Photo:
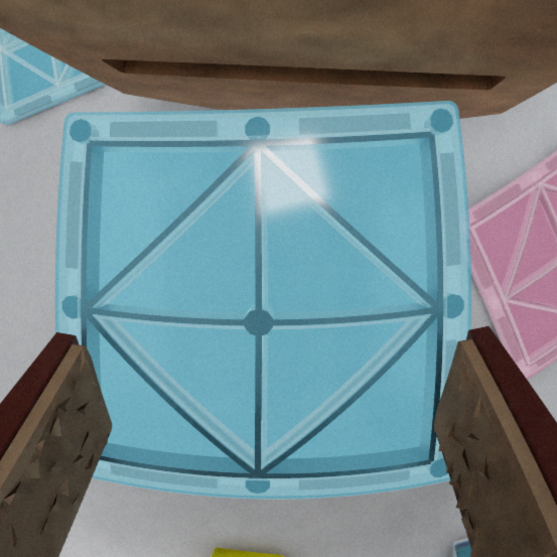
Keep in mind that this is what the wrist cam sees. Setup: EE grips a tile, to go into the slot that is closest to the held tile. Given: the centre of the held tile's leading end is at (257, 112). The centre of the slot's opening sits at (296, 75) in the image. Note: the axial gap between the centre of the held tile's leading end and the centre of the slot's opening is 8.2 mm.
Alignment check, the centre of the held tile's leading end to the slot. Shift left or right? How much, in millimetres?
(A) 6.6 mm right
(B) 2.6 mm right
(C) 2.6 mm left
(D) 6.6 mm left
A

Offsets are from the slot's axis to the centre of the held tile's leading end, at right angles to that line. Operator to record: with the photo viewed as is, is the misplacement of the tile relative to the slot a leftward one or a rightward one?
Leftward

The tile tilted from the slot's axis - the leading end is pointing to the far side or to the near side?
far side

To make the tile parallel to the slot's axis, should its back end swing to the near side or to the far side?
far side

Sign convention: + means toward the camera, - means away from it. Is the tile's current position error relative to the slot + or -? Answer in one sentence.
The error is +.

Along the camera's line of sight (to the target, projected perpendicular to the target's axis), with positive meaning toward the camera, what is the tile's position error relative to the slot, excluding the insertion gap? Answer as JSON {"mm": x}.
{"mm": 2.1}

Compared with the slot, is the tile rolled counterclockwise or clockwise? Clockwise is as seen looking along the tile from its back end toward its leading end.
clockwise

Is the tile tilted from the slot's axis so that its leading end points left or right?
left

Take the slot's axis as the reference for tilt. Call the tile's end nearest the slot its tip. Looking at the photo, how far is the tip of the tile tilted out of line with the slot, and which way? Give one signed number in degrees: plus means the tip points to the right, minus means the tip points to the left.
-6°

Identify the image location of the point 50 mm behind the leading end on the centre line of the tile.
(259, 384)

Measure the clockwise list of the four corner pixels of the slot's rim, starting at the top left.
(99, 58), (507, 76), (489, 90), (122, 73)

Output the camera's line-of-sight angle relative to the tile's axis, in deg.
76°

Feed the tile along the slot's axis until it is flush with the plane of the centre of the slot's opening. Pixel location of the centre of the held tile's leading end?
(262, 69)

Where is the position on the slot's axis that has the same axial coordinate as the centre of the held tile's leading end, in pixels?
(293, 117)

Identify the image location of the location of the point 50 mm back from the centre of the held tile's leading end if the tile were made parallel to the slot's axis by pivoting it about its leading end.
(229, 374)

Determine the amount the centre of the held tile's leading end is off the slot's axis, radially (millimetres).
6.9 mm
